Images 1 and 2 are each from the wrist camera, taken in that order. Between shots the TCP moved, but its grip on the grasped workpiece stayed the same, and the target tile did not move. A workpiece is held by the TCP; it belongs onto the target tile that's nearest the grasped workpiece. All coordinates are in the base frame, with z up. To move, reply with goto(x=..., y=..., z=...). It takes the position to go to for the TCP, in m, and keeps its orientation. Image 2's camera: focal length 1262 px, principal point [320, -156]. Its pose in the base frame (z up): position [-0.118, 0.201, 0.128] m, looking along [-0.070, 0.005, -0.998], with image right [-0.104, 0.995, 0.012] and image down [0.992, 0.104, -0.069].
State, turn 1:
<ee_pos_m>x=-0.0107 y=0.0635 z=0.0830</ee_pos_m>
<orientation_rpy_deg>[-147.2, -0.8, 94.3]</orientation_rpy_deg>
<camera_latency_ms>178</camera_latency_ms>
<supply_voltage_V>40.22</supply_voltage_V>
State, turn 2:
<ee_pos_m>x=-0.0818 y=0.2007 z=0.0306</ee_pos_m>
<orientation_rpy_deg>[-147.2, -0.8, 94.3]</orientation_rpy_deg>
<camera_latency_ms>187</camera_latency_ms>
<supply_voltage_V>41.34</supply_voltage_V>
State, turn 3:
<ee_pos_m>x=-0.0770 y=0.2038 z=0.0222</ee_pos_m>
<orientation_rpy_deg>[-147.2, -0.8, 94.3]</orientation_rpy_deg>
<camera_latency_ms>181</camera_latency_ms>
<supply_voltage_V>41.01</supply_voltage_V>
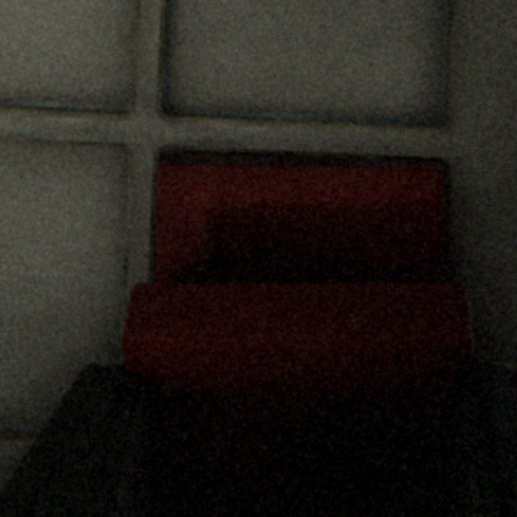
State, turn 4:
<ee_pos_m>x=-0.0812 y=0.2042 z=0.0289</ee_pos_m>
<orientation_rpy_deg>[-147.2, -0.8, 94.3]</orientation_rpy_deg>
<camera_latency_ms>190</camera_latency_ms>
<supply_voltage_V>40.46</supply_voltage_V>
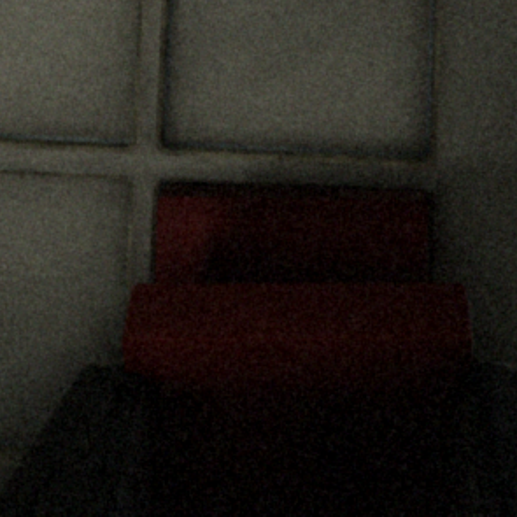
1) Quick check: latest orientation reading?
[-147.2, -0.8, 94.3]
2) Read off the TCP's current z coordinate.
0.0289
